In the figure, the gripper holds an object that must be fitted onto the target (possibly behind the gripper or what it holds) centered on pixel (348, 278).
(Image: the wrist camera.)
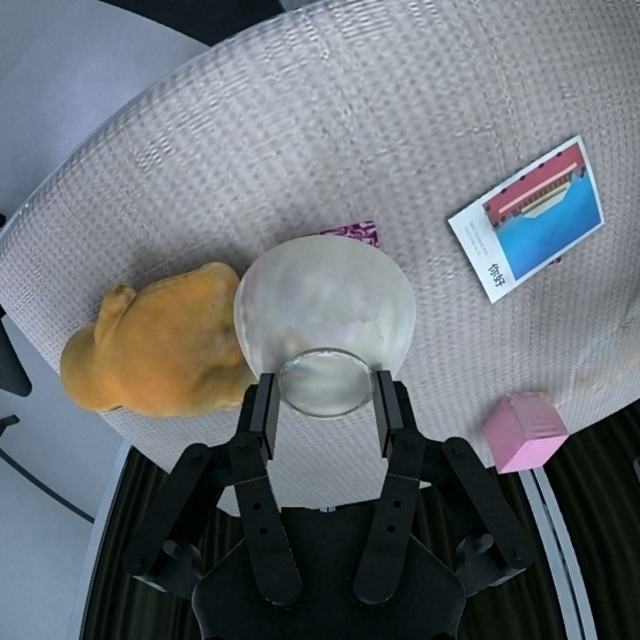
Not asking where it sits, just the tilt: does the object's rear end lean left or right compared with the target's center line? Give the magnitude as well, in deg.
0°
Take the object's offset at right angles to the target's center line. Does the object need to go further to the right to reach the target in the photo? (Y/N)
Y
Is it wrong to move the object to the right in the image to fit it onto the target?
No
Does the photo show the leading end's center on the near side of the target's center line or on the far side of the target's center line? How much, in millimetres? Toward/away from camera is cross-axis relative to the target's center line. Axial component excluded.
Near side, 5.2 mm
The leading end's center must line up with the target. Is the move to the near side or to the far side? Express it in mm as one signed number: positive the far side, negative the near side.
5.2
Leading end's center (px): (324,320)
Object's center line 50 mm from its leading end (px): (325,375)
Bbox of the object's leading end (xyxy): [234, 234, 415, 384]
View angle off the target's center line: 29°
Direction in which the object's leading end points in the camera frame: [0.00, -0.56, 0.83]
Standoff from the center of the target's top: 62.6 mm
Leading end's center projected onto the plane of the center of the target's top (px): (324,274)
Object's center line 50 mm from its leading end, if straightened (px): (325,377)
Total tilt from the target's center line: 2°
